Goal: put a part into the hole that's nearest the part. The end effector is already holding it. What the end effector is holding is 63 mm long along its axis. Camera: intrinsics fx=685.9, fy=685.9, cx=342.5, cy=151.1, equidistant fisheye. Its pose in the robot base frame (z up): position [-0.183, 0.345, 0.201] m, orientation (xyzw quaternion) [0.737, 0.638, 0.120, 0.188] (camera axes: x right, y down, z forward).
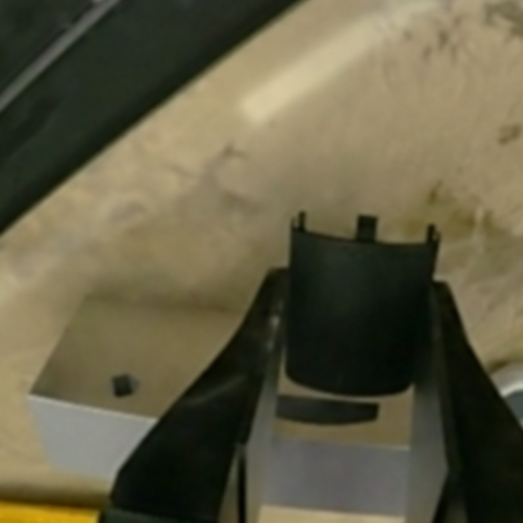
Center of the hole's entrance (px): x=314, y=410
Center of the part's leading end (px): x=346, y=389
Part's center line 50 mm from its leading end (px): x=363, y=254
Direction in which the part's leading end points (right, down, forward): [-0.08, 0.89, 0.45]
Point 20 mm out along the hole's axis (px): x=316, y=367
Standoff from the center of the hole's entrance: 0.0204 m
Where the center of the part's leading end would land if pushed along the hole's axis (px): x=342, y=433
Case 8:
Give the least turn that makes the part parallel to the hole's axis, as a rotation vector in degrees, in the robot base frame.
[0, -1, 1]
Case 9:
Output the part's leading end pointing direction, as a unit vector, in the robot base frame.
[0.97, -0.24, -0.02]
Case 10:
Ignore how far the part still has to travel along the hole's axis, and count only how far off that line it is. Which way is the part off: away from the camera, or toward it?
toward
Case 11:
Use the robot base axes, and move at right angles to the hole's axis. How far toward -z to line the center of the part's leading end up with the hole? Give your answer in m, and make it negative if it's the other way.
0.0089
